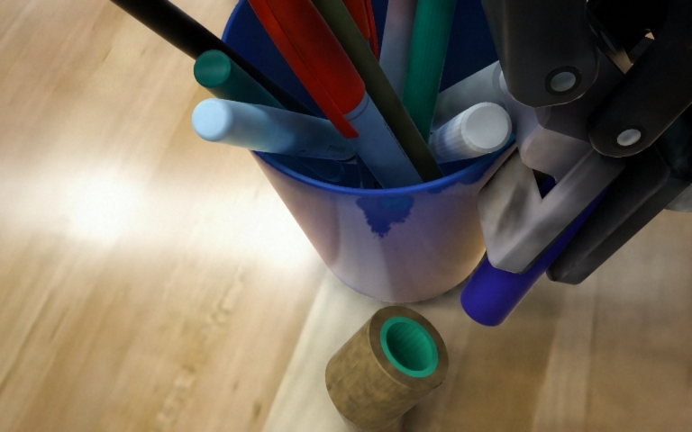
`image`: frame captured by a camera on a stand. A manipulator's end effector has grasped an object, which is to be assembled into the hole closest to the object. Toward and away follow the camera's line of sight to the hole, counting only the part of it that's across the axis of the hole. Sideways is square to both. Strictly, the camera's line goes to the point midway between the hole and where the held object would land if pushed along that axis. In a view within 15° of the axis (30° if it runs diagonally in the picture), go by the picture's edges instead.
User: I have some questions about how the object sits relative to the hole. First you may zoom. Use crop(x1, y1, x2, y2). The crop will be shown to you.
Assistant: crop(300, 212, 520, 432)
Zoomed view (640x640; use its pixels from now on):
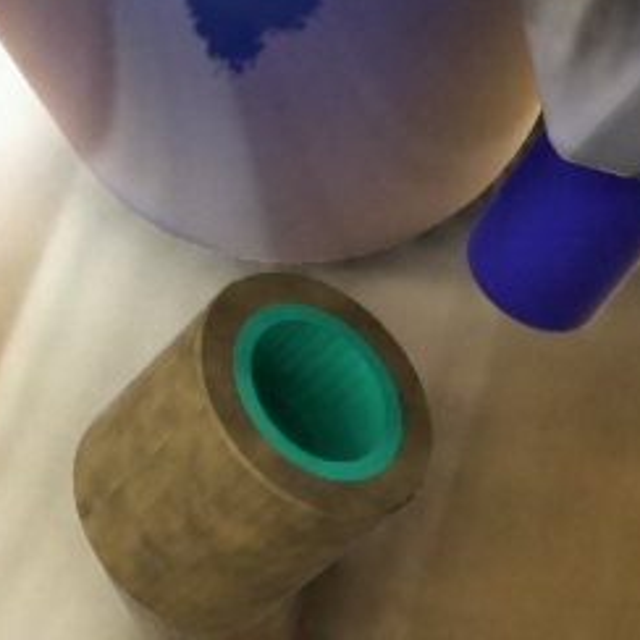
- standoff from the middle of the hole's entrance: 2.4 cm
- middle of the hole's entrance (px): (318, 389)
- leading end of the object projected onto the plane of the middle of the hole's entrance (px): (368, 414)
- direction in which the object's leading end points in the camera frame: [-0.37, 0.70, 0.62]
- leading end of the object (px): (529, 276)
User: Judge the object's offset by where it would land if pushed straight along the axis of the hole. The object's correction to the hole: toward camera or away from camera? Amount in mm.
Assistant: Toward camera, 3 mm.
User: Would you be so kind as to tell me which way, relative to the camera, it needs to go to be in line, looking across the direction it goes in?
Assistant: Toward the camera
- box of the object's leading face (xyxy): [462, 218, 595, 336]
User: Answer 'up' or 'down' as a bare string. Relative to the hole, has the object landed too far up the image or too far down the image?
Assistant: down
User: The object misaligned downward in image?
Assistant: Yes
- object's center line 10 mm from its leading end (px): (589, 198)
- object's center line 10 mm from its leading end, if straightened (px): (603, 212)
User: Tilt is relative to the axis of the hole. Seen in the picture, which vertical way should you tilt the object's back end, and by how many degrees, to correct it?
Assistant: Down, 9°
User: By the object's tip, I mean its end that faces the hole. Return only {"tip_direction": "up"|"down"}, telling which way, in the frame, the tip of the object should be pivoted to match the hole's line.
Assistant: {"tip_direction": "up"}
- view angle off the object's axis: 52°
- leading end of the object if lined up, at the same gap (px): (475, 248)
